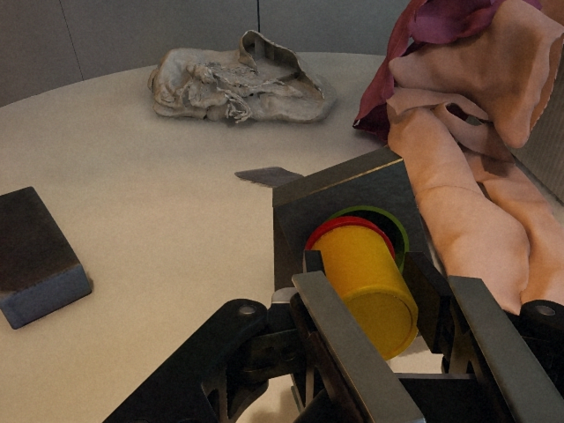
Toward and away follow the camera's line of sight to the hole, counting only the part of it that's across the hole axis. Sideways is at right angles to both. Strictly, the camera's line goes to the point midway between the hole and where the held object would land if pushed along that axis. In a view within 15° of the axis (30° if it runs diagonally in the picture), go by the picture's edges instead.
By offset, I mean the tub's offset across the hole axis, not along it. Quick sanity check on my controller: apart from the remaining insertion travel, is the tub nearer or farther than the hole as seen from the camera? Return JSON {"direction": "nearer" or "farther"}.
{"direction": "nearer"}
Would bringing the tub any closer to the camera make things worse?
Yes
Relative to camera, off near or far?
Near
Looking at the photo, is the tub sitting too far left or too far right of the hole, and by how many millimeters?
Too far left, 6.8 mm
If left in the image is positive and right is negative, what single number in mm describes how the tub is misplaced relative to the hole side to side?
+6.8 mm
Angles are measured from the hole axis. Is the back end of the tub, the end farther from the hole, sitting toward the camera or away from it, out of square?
Away from it
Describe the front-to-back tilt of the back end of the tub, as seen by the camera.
Leaning away from the camera
